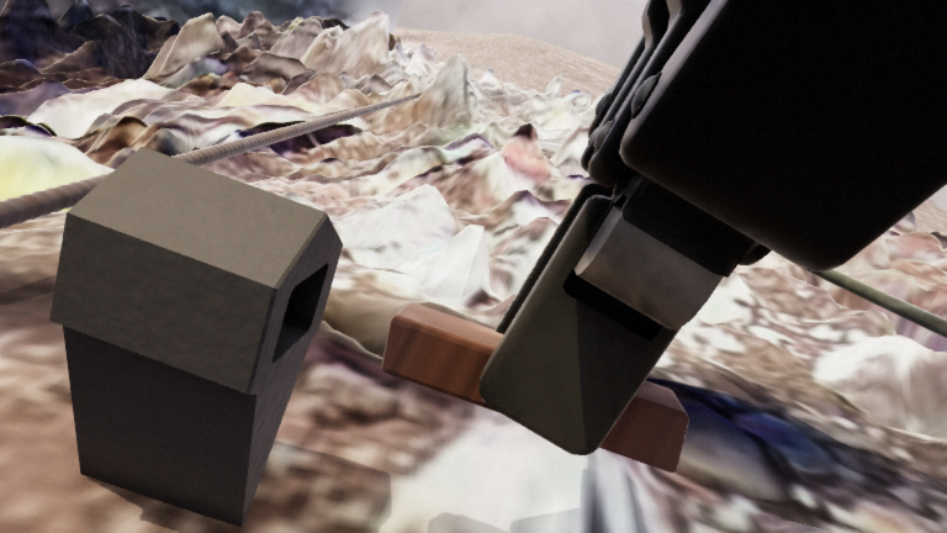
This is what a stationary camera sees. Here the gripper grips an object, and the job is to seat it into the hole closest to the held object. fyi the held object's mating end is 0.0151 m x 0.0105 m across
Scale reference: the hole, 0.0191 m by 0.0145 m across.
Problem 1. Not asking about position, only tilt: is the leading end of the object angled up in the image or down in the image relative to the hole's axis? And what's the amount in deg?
2 degrees down
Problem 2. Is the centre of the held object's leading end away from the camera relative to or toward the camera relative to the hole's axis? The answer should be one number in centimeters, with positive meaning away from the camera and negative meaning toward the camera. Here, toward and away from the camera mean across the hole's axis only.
0.01
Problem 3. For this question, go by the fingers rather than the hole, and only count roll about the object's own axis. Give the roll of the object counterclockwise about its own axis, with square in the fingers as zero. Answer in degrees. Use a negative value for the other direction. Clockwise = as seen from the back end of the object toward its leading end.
-5
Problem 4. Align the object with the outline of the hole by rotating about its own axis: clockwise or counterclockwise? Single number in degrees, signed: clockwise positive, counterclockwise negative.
-7
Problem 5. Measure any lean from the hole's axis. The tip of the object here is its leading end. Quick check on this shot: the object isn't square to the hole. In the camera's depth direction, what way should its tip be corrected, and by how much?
Toward the camera, 4°
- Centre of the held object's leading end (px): (391, 332)
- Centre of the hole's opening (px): (301, 310)
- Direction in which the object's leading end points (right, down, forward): [-0.95, -0.30, 0.10]
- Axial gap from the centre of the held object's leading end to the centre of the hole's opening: 1.65 cm
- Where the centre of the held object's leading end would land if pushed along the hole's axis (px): (305, 301)
